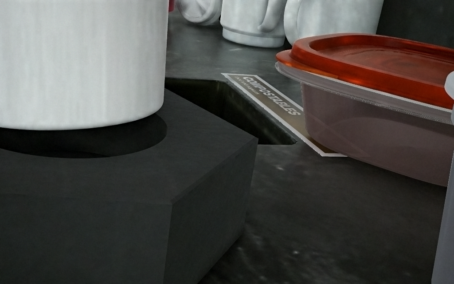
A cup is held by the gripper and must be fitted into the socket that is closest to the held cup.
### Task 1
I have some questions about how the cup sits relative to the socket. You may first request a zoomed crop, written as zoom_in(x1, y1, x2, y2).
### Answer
zoom_in(0, 0, 280, 280)
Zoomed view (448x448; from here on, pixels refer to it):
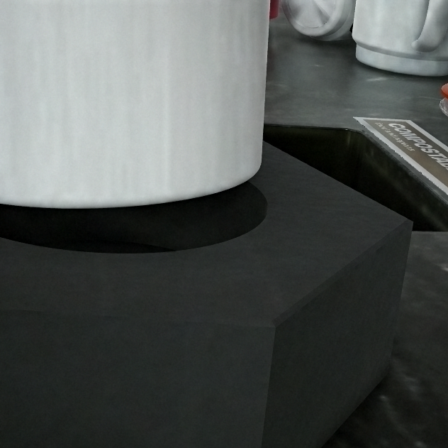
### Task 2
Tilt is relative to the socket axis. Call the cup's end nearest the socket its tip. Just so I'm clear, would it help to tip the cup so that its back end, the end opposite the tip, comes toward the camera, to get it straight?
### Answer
Yes
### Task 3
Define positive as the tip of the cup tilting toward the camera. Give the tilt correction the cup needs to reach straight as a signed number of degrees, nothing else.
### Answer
-5.4
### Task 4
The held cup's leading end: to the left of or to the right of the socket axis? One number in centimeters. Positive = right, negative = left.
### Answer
-0.02
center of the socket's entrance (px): (108, 191)
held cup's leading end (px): (108, 172)
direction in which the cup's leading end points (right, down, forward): [-0.02, 0.96, 0.27]
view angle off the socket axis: 71.0°
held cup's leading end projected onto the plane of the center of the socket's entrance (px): (107, 191)
